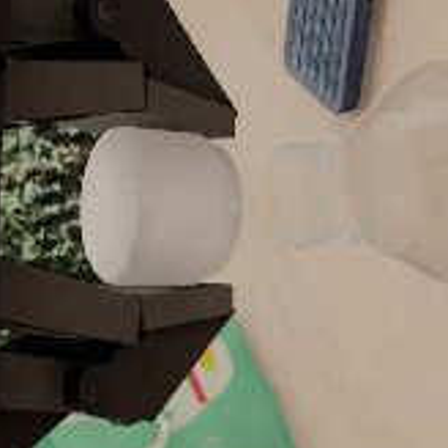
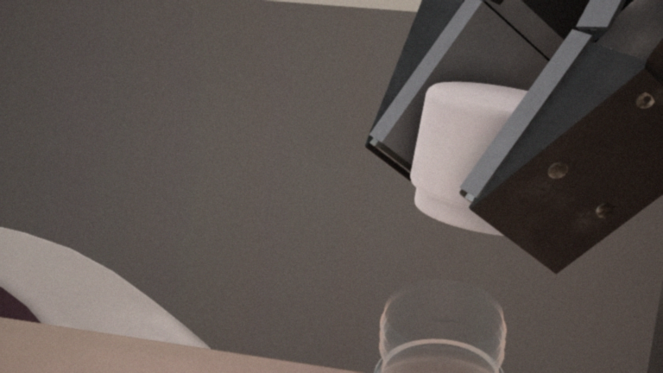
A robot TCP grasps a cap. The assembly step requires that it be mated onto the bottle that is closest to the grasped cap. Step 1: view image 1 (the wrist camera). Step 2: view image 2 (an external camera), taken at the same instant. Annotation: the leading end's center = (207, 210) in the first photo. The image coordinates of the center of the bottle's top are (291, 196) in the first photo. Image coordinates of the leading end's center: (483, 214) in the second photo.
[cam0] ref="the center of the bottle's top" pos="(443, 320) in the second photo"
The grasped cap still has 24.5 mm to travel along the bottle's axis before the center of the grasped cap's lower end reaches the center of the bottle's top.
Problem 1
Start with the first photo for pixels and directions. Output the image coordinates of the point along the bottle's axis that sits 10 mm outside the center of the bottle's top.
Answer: (253, 201)
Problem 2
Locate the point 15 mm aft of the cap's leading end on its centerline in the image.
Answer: (147, 206)
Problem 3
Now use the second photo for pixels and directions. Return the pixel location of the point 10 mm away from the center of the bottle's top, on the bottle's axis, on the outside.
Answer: (445, 281)
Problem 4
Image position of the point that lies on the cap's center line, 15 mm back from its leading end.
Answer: (497, 143)
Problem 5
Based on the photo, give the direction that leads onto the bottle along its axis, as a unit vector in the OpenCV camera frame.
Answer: [-0.01, 0.87, 0.49]
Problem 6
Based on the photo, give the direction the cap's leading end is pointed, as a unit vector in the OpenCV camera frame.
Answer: [-0.15, 0.96, 0.25]
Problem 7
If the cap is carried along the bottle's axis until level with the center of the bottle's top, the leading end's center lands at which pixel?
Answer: (476, 311)
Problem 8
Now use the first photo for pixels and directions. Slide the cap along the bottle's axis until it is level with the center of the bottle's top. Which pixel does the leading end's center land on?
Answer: (305, 195)
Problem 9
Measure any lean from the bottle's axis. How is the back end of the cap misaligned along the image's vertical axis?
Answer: Tilted up
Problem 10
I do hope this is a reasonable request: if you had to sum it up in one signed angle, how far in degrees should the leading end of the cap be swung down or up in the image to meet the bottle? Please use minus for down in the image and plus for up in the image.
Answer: +9.4°
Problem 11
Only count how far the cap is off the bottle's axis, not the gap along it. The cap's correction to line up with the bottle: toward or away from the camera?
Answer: Away
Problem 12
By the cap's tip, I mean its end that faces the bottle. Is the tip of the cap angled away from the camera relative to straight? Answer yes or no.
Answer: yes
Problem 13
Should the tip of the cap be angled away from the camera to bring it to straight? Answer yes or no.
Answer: no
